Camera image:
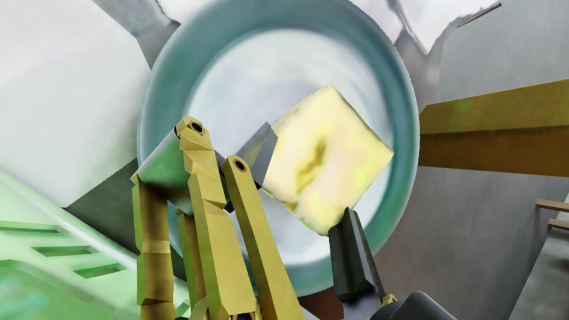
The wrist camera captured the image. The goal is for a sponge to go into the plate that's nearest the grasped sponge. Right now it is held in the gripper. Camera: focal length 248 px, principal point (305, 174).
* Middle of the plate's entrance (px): (321, 160)
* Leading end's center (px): (314, 160)
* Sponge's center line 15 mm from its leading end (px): (323, 161)
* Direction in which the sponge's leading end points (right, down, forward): [-0.38, -0.10, 0.92]
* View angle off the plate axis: 28 degrees
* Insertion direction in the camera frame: [-0.42, -0.10, 0.90]
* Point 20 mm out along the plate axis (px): (332, 161)
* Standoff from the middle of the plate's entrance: 23.4 mm
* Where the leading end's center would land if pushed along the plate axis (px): (302, 159)
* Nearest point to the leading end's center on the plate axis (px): (334, 161)
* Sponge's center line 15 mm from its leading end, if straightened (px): (324, 161)
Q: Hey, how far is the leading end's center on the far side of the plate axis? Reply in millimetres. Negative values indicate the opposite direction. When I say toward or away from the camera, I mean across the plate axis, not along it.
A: -18.1
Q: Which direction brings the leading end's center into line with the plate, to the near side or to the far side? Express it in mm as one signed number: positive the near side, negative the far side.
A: -18.1
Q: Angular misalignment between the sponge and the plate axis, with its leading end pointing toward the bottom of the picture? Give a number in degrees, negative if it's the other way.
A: 0
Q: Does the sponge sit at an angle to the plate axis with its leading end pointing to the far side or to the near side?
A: Far side
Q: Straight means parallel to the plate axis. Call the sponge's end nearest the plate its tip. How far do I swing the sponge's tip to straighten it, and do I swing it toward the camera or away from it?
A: 2°, toward the camera
